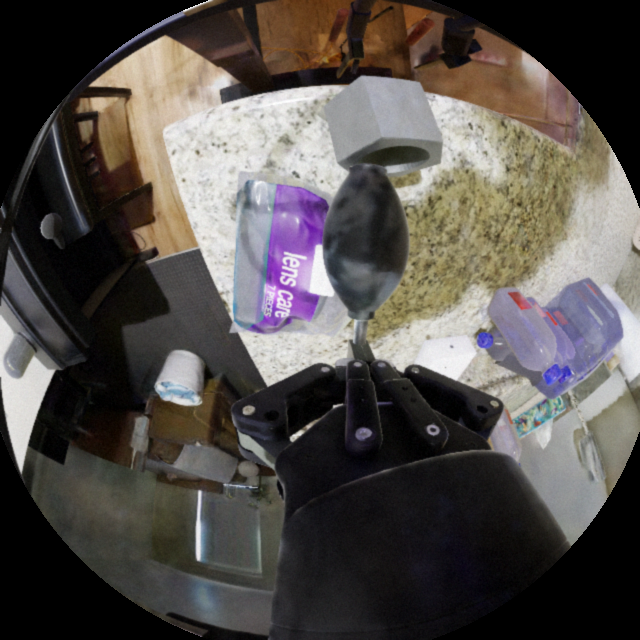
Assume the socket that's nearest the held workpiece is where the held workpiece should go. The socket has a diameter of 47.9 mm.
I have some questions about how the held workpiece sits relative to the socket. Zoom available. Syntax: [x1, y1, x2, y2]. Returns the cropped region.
[220, 40, 570, 390]
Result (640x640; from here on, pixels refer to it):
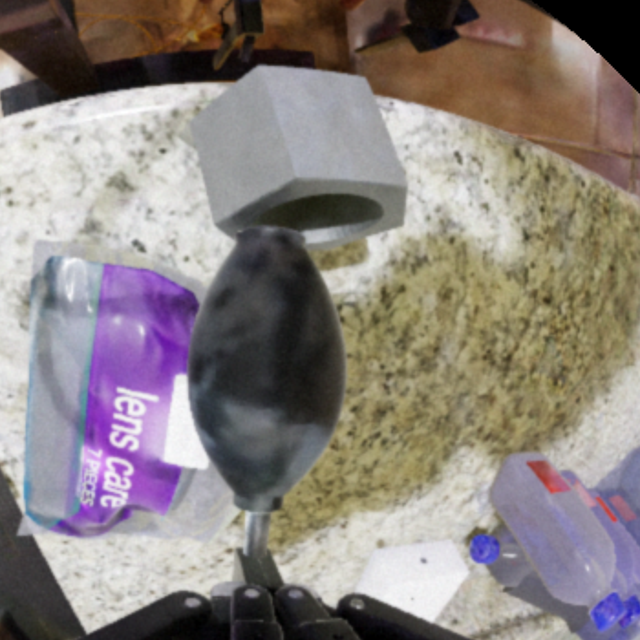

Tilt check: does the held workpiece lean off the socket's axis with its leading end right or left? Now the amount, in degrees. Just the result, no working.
12° right

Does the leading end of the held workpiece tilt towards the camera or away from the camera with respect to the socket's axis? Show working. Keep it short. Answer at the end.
If it were straight, the held workpiece would be seen about 70° from end-on
It's seen about 73° from end-on
Its back end leans 73 - 70 = 3° away from the camera, so its leading end points towards the camera
=> Towards

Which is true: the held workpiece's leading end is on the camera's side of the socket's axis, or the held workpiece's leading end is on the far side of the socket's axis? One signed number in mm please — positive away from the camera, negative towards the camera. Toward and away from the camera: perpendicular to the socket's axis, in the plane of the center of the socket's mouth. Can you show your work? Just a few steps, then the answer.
Leading end at [269, 235], socket at [317, 221]
Gap along the axis ≈ 5.1 mm
Pushed straight in, it lands at [266, 222]
Its miss has a component of 7.5 px towards the camera
Scale that way ≈ 1.02 px/mm
Offset = 7.5 / 1.02 = 7.4 mm
=> -7.4

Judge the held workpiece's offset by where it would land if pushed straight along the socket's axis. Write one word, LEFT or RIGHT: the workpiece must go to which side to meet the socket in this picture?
RIGHT

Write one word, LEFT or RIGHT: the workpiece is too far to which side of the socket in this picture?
LEFT
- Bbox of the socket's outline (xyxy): [250, 193, 383, 244]
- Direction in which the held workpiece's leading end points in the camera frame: [0.01, -0.94, -0.34]
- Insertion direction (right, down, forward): [-0.17, -0.95, -0.25]
